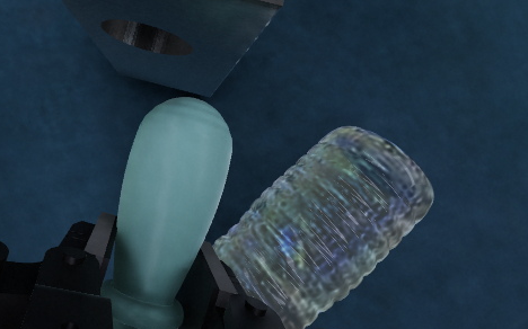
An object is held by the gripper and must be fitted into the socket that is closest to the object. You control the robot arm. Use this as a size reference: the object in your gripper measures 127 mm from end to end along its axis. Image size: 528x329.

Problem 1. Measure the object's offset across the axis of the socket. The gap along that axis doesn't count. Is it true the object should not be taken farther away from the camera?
No
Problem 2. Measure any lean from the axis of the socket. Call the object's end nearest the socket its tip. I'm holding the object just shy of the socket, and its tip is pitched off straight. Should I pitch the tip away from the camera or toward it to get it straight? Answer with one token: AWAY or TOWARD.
TOWARD
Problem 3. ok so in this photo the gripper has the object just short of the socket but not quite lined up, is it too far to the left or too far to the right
too far to the right
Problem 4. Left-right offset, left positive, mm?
-22.0 mm
